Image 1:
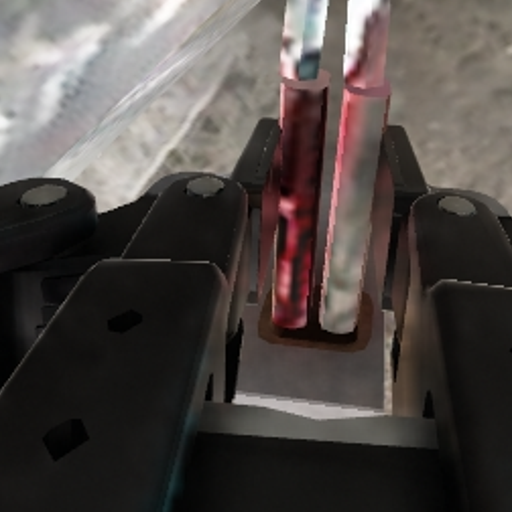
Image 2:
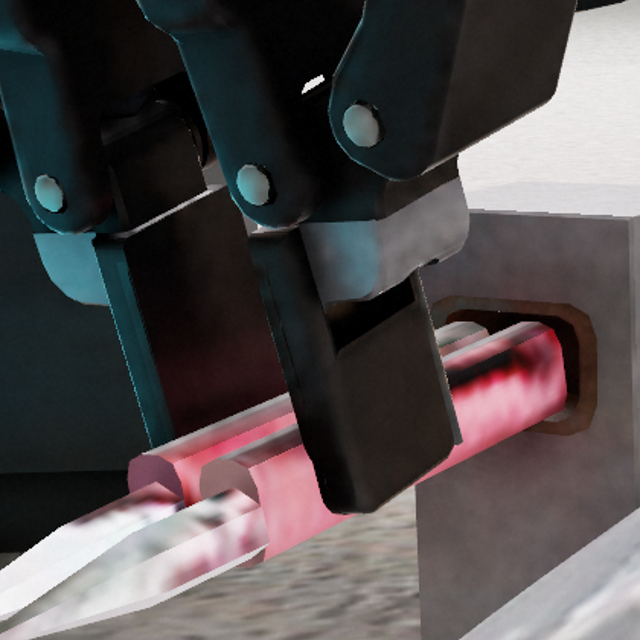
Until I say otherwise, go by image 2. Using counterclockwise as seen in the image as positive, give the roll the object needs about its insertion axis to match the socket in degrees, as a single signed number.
-4.7

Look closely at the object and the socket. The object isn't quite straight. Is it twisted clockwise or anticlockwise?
anticlockwise

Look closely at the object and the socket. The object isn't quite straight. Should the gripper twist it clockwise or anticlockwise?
clockwise

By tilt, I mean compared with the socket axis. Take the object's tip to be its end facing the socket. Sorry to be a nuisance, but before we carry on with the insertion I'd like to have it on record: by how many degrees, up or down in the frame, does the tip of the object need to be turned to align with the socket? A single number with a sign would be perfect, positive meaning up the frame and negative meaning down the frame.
-4.7°

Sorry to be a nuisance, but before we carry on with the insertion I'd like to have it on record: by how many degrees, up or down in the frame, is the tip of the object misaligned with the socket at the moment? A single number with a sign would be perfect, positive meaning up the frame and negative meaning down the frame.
+4.7°

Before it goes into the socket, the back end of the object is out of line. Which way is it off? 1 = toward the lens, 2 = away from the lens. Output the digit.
2

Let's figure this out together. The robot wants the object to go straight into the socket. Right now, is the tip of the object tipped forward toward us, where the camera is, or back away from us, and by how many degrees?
Forward toward us, 5.0 degrees.

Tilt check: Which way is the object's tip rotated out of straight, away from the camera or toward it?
The tip is rotated 5.0° toward the camera.
